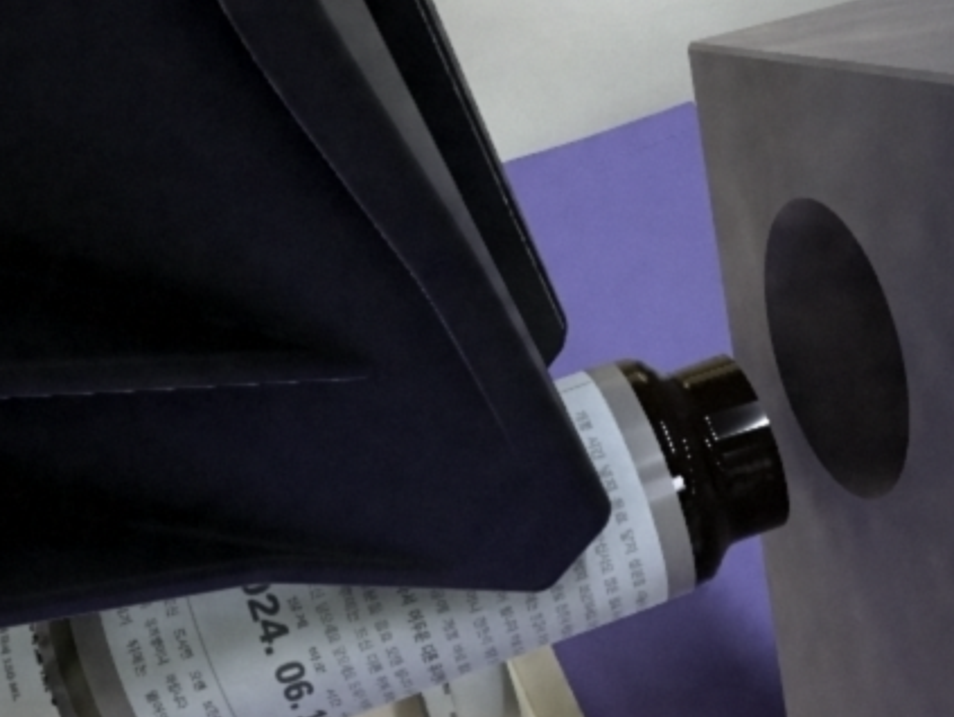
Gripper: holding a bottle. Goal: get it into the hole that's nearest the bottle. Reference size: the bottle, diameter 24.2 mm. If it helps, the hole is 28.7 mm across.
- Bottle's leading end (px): (750, 440)
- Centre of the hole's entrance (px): (830, 351)
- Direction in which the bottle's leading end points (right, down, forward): [0.94, -0.34, 0.06]
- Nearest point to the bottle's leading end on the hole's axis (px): (766, 370)
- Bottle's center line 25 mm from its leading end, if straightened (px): (512, 511)
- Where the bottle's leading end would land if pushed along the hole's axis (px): (809, 422)
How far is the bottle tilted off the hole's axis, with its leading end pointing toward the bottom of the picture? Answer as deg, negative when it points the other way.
-3
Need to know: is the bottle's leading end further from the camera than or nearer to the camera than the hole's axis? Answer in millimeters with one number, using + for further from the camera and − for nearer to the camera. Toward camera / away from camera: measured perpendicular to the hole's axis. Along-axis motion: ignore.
+10.0
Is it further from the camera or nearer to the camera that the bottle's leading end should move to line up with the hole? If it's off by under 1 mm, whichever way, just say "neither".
Nearer
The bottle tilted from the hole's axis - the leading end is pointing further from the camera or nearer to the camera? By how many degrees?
5° nearer
